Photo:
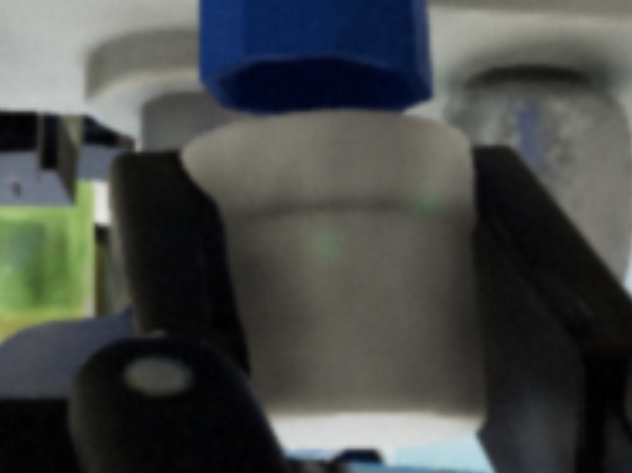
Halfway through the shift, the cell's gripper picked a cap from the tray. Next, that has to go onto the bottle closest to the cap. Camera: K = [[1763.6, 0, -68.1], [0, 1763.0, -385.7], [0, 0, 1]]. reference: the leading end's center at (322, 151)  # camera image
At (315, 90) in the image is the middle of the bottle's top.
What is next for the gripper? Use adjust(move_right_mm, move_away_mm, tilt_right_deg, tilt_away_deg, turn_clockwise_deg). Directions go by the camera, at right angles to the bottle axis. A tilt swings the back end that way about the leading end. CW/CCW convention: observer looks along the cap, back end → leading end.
adjust(-0.3, -5.9, -4, -1, 0)
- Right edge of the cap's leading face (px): (469, 144)
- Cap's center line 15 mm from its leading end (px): (342, 329)
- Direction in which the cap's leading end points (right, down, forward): [0.00, -0.84, 0.54]
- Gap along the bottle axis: 4 mm
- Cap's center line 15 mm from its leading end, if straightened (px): (329, 329)
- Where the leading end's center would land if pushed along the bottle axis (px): (320, 111)
